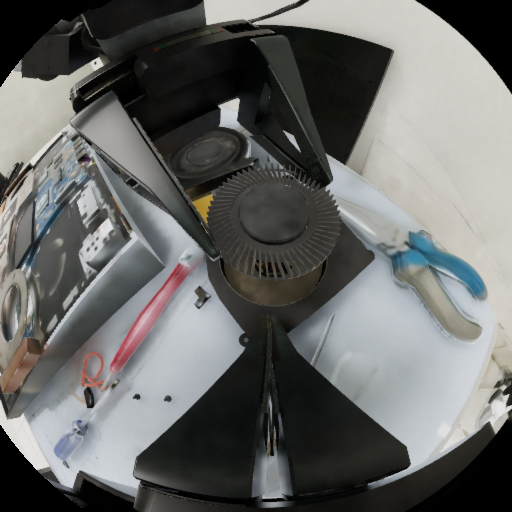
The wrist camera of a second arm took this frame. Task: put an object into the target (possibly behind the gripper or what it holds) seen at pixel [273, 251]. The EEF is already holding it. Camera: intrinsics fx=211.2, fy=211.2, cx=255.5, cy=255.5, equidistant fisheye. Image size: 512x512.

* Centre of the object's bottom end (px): [274, 216]
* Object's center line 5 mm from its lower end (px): [274, 209]
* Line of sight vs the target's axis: 26°
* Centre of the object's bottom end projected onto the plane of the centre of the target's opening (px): [273, 245]
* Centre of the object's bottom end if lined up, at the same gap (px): [274, 223]
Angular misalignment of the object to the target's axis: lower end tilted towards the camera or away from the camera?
Away
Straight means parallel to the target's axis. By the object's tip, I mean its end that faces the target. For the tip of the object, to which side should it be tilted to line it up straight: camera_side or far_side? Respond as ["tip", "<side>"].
["tip", "camera_side"]
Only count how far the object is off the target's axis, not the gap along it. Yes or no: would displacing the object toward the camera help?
Yes
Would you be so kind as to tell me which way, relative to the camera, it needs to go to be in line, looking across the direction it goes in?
Toward the camera
